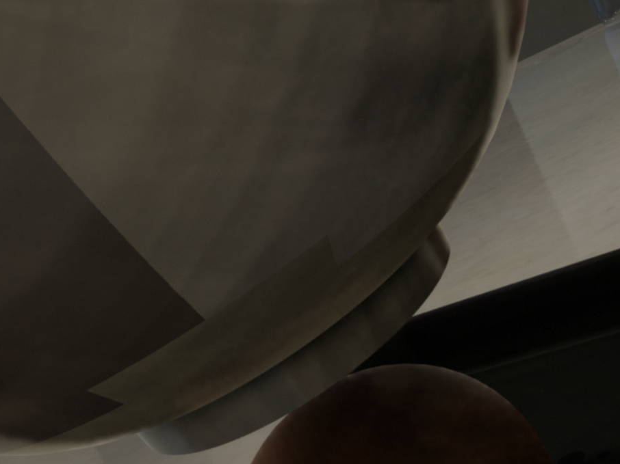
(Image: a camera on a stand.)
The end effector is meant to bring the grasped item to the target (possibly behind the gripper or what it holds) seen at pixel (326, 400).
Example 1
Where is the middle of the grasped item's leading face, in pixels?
(293, 333)
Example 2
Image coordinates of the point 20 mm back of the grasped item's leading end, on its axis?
(201, 202)
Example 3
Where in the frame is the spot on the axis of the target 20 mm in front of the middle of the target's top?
(253, 262)
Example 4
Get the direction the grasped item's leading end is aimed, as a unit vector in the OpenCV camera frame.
[0.53, 0.78, 0.33]
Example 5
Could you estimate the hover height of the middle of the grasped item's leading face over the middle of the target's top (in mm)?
9.8
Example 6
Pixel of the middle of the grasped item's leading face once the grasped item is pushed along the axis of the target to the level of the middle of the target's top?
(328, 400)
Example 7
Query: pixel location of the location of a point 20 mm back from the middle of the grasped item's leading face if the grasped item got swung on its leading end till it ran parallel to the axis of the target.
(217, 190)
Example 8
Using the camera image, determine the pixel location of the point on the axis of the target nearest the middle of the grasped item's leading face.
(290, 333)
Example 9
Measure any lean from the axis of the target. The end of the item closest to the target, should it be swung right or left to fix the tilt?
It should be swung left.
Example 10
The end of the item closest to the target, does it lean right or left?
It leans right.
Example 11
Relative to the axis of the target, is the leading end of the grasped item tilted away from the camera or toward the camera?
Away
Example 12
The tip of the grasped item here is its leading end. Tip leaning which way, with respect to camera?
Away from the camera.
